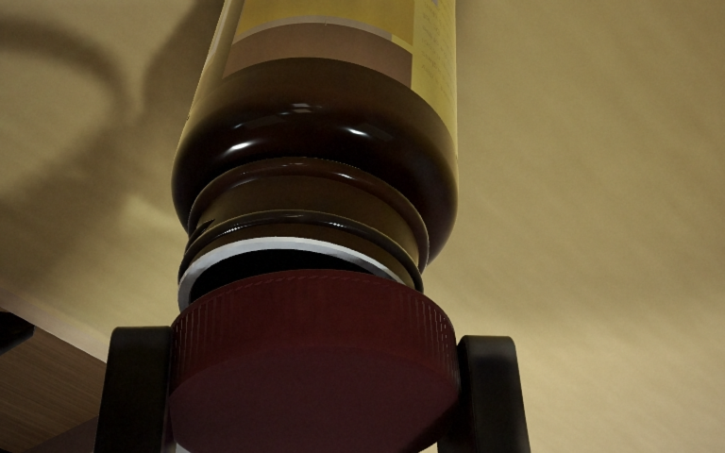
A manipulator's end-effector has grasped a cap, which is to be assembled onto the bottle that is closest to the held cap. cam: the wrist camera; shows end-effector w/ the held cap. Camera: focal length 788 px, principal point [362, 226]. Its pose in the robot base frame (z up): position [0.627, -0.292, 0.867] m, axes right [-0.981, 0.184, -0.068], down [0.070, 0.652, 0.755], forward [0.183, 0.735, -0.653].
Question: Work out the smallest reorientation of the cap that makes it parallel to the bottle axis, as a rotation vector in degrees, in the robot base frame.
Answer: [3, 7, 0]
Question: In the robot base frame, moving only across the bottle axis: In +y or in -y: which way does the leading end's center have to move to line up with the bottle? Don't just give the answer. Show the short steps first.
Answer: Move right ≈ -2.7 mm, along [-0.95, 0.31, 0.00]
Move away from the camera ≈ -1.7 mm, along [0.31, 0.95, 0.00]
y: -2.7 × 0.31 + -1.7 × 0.95 = -2.5 mm
=> -y
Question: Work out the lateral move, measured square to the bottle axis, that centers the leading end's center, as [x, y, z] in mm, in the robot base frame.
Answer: [2.0, -2.4, 0.0]
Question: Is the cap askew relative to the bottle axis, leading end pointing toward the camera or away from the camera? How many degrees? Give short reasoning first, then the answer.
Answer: If it were straight, the cap would be seen about 59° from end-on
It's seen about 60° from end-on
Its tail end leans 60 - 59 = 1° away from the camera, so its leading end points toward the camera
=> Toward, 1°
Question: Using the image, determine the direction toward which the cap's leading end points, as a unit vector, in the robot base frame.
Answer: [0.12, -0.06, -0.99]
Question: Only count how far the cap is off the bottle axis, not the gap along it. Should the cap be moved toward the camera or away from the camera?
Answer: toward the camera
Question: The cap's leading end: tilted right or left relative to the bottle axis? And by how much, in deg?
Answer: Left, 7°
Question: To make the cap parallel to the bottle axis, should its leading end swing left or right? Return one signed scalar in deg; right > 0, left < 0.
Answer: 7
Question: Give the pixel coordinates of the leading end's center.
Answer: [312, 352]
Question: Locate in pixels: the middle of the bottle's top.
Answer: [298, 318]
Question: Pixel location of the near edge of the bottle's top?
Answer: [307, 241]
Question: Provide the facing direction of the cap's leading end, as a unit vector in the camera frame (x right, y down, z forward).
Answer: [-0.06, -0.78, 0.62]
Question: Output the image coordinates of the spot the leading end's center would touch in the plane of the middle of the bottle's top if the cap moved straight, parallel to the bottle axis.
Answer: [315, 326]
